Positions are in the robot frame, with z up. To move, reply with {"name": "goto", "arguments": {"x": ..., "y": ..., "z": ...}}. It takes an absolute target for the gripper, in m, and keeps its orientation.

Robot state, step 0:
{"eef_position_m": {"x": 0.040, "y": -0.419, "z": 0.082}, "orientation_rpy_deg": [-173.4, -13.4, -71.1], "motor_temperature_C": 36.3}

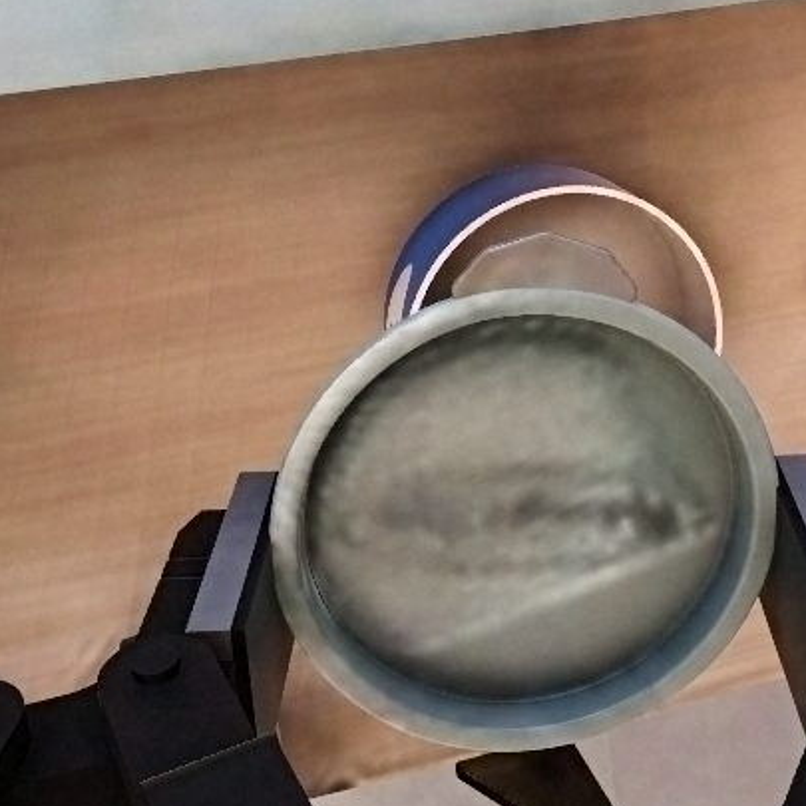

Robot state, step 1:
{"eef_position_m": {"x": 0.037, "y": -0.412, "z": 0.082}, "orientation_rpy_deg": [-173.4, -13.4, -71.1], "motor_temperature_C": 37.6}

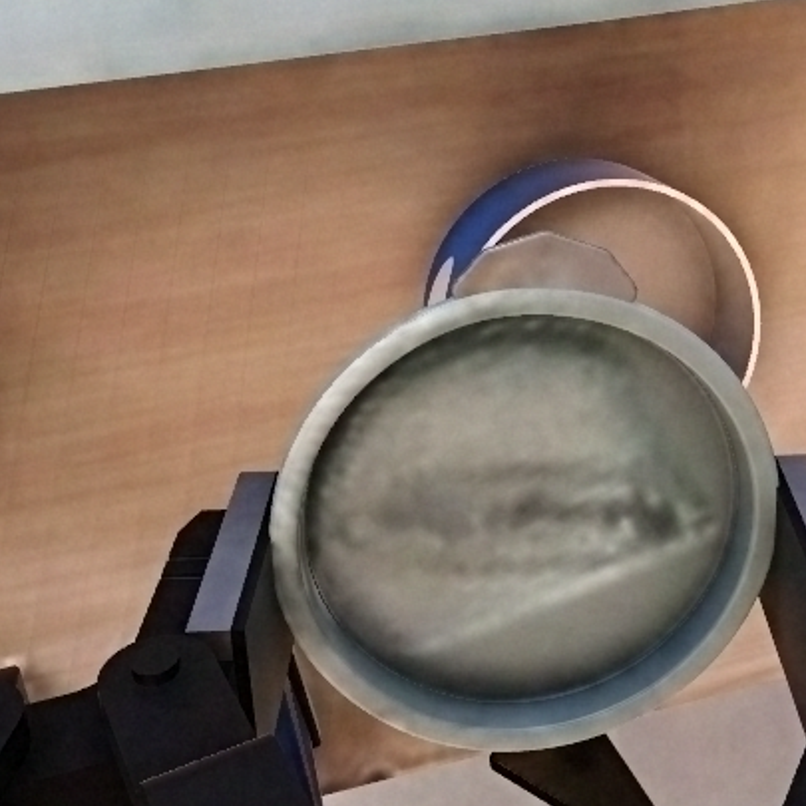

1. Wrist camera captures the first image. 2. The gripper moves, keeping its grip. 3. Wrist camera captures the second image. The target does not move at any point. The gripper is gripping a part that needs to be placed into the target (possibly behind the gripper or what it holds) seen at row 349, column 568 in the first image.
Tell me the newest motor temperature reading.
37.6 C
